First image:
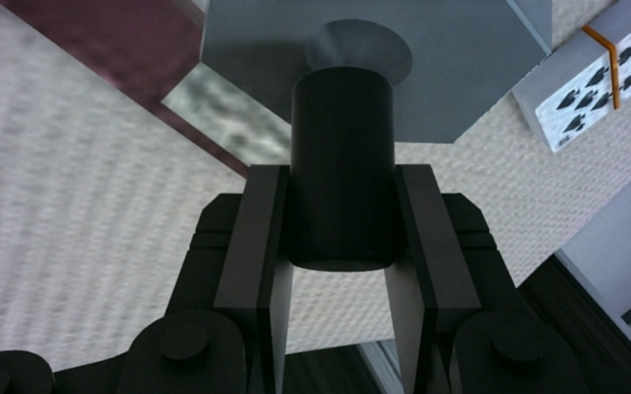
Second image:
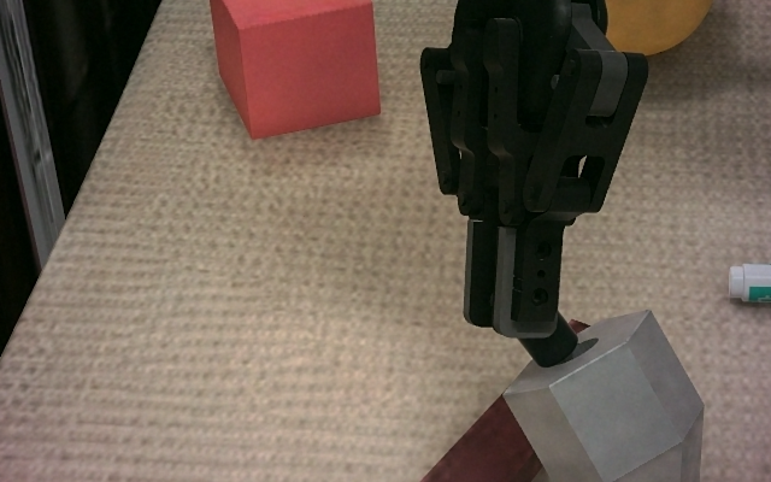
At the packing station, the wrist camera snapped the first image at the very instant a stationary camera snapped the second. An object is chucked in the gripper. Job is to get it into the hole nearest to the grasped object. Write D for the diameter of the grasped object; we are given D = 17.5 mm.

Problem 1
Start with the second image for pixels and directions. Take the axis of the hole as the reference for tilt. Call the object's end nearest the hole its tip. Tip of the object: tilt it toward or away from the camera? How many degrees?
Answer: Toward, 12°
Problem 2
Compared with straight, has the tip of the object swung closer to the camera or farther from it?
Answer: farther
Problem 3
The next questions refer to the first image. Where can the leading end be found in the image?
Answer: (343, 86)
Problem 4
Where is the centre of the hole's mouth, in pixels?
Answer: (357, 58)
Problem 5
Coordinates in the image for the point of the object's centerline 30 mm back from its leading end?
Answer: (341, 256)
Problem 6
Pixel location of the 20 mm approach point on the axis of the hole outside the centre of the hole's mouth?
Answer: (338, 160)
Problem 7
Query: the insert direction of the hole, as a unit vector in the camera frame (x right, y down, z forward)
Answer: [0.18, -0.89, 0.42]
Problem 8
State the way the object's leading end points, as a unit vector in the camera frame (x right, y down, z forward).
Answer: [0.02, -0.97, 0.26]
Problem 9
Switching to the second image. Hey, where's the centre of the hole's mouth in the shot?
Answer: (575, 351)
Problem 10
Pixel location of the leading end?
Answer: (559, 352)
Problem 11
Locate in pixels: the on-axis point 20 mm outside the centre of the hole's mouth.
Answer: (548, 303)
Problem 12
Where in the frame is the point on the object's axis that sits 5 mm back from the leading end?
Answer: (551, 342)
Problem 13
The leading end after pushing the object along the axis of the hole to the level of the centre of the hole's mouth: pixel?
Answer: (562, 358)
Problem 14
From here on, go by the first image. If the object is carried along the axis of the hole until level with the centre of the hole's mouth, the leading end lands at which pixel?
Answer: (345, 75)
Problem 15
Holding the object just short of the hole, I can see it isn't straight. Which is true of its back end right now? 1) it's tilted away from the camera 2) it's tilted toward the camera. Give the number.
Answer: 1
